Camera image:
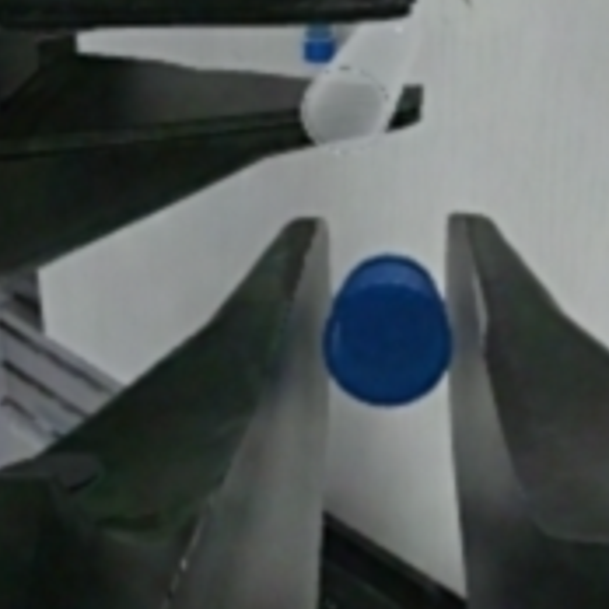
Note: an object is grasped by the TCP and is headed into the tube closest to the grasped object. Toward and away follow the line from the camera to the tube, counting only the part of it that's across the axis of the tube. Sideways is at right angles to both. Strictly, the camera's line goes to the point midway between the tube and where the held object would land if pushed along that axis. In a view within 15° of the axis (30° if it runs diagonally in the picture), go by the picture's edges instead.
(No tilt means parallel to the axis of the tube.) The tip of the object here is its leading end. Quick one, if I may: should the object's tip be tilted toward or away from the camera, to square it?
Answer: Toward
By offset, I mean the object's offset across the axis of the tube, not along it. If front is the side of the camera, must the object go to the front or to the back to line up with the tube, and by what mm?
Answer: To the front, 9.3 mm.
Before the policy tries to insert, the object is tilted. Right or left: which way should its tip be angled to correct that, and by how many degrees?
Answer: Right, 3 degrees
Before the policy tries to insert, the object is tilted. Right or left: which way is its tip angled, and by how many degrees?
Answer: Left, 3 degrees
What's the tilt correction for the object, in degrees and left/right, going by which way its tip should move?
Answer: 3° right
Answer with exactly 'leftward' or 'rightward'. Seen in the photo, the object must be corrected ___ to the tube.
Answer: leftward
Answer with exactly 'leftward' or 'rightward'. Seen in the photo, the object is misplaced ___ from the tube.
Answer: rightward
